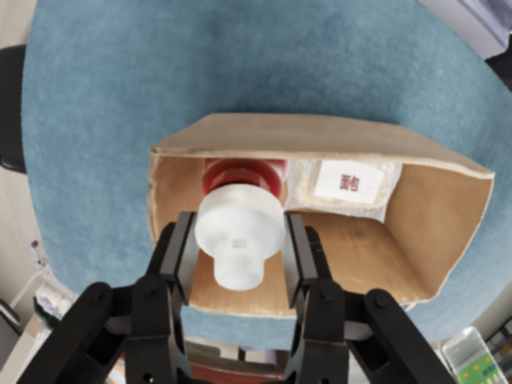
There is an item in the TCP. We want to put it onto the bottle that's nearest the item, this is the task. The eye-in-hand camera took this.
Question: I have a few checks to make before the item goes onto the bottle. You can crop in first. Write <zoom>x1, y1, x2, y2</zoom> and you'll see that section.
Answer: <zoom>180, 150, 330, 300</zoom>
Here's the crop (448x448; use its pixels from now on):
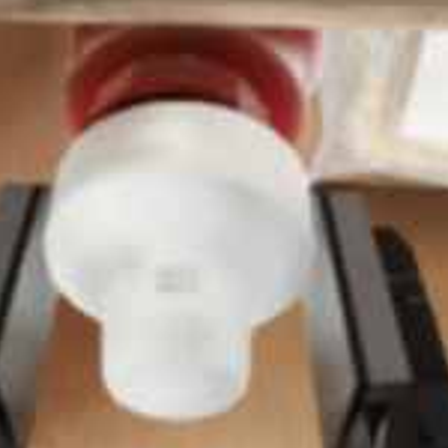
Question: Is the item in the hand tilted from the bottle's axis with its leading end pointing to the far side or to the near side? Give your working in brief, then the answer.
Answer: Leading end at (181, 198)
30 mm back along its center line: (176, 355)
If it were straight, that would be at (165, 321)
The difference has a component of 36.9 px to the far side
At about 5.29 px/mm, that's 36.9 / 5.29 = 7.0 mm
Its tail end leans asin(7.0 / 30) = 13° that way, so its leading end points to the near side
So: Near side
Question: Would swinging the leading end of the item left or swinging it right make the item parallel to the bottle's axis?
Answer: Right
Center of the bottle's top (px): (172, 177)
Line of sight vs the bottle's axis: 31°
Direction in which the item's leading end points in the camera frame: [-0.02, -0.65, 0.76]
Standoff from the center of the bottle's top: 6.3 mm
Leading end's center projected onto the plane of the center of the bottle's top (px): (184, 178)
